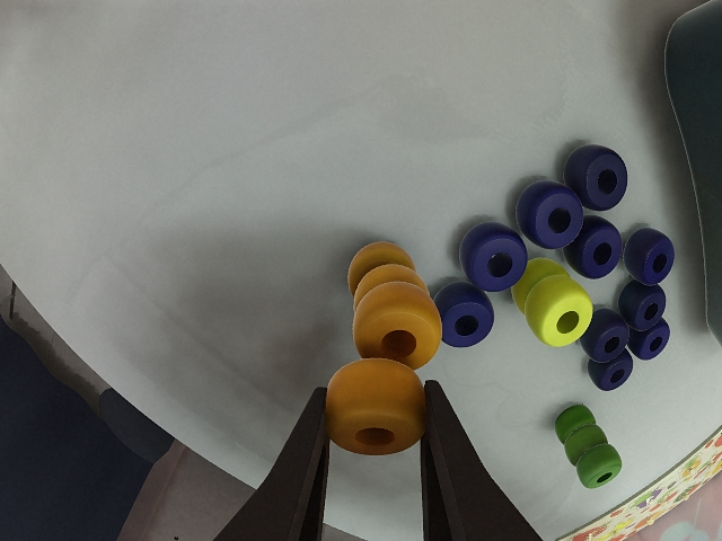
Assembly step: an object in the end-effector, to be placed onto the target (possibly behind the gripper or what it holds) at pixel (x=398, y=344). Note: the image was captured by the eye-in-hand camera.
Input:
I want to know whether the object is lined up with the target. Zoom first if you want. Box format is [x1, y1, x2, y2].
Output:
[300, 270, 520, 490]
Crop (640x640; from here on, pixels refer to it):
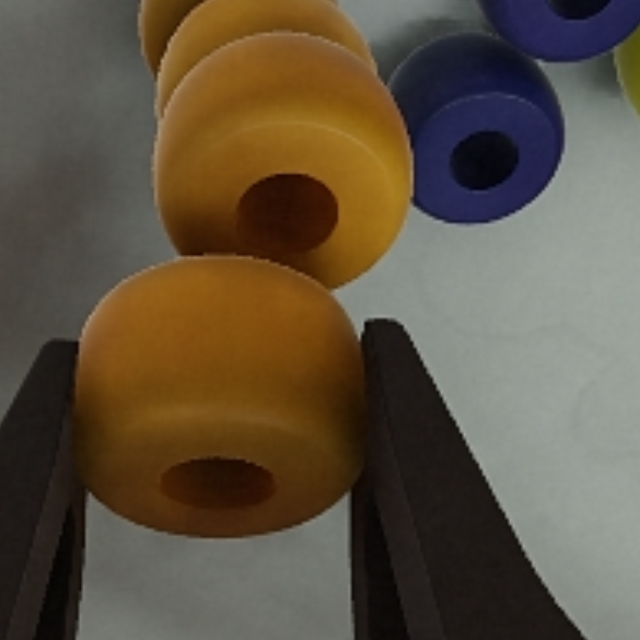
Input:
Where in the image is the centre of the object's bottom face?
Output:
(220, 328)
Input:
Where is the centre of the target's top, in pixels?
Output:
(287, 216)
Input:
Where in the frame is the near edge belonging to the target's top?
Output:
(284, 112)
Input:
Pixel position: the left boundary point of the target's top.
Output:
(165, 222)
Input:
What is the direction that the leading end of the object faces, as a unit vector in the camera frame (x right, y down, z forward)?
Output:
[0.04, -0.56, 0.83]
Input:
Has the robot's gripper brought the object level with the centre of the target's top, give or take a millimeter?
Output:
no
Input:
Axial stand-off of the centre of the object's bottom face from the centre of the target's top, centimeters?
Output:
0.83 cm
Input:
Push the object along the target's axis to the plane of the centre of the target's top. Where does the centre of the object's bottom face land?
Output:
(220, 276)
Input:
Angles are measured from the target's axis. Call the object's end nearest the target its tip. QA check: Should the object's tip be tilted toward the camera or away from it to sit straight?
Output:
The tip should be tilted 10° away from the camera.
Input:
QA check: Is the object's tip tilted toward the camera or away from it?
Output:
The tip is tilted 10° toward the camera.
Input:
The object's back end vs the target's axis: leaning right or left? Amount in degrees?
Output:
1° left
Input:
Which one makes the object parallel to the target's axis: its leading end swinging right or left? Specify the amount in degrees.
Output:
1° left
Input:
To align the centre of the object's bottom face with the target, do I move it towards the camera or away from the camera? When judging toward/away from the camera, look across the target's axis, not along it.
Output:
towards
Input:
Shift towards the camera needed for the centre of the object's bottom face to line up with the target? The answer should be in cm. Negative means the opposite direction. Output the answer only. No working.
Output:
0.76
